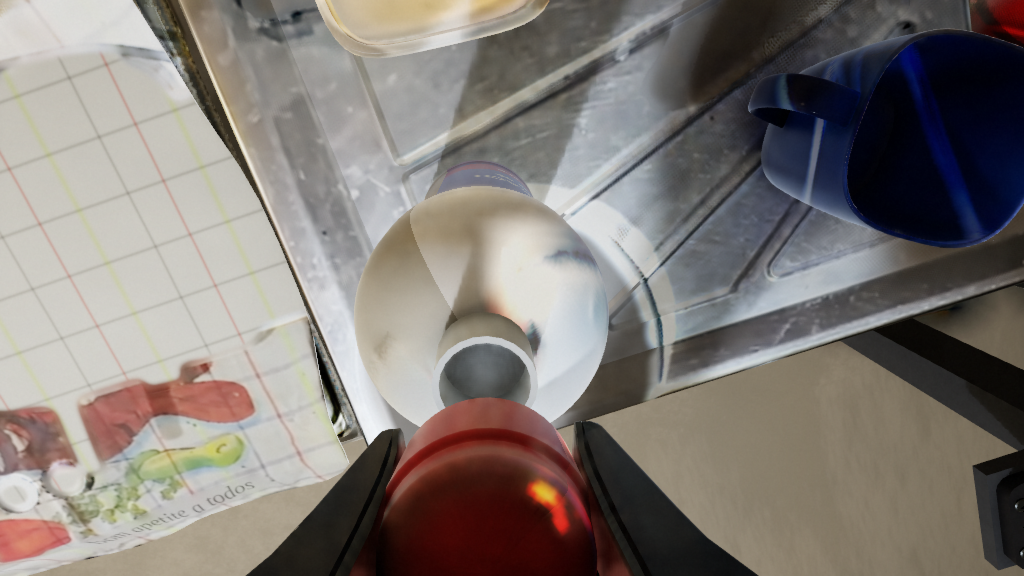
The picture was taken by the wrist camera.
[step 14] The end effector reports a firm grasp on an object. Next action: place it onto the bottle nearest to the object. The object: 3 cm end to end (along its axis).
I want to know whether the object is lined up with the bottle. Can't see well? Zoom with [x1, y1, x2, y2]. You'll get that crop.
[290, 206, 660, 576]
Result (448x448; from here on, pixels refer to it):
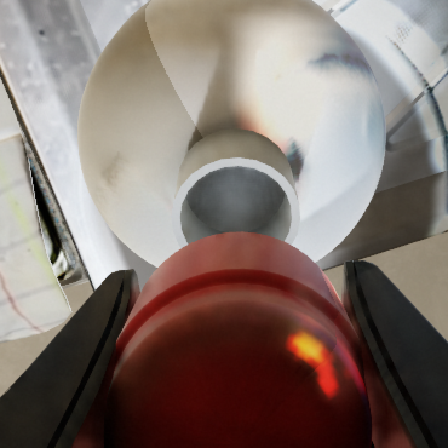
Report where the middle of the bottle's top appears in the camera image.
[236, 218]
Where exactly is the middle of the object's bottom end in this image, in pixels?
[238, 335]
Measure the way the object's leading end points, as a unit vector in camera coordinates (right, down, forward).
[-0.04, -0.01, 1.00]
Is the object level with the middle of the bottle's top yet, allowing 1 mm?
no
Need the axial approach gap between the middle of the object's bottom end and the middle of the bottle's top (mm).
32.7
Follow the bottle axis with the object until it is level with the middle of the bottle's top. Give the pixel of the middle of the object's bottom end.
[235, 227]
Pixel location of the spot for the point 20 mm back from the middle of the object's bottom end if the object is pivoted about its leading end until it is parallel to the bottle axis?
[241, 444]
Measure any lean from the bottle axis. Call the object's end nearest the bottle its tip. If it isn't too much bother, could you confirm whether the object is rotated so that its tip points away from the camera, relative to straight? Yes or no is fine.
Yes
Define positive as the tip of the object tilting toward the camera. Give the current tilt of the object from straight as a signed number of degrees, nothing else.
-15
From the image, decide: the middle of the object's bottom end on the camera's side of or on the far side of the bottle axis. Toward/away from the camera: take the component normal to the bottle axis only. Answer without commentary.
far side
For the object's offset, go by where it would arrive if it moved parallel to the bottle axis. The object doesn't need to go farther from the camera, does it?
No, it doesn't.
